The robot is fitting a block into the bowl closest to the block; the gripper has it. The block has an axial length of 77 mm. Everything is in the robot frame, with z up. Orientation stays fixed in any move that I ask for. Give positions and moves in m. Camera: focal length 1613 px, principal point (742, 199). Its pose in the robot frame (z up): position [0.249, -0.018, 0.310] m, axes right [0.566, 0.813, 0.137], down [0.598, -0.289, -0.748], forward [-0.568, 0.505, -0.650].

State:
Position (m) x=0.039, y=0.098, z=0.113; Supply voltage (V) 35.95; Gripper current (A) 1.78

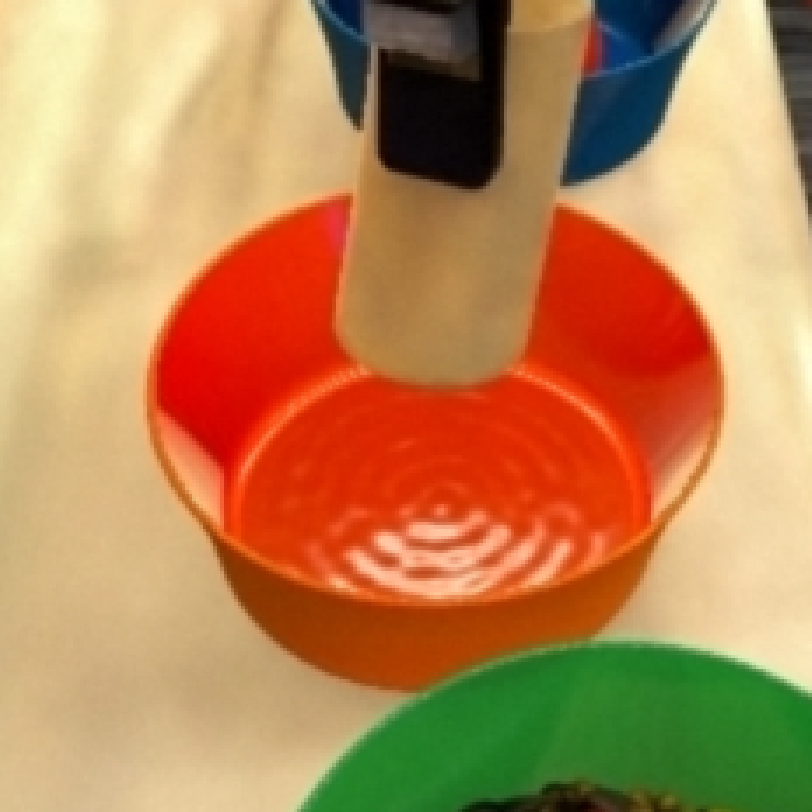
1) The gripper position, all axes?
x=0.039, y=0.098, z=0.113
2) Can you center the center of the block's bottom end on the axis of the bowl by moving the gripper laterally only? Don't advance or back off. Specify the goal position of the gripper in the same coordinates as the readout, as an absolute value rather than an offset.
x=0.033, y=0.105, z=0.113
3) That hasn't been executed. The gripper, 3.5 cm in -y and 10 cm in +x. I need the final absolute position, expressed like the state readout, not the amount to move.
x=0.139, y=0.063, z=0.113
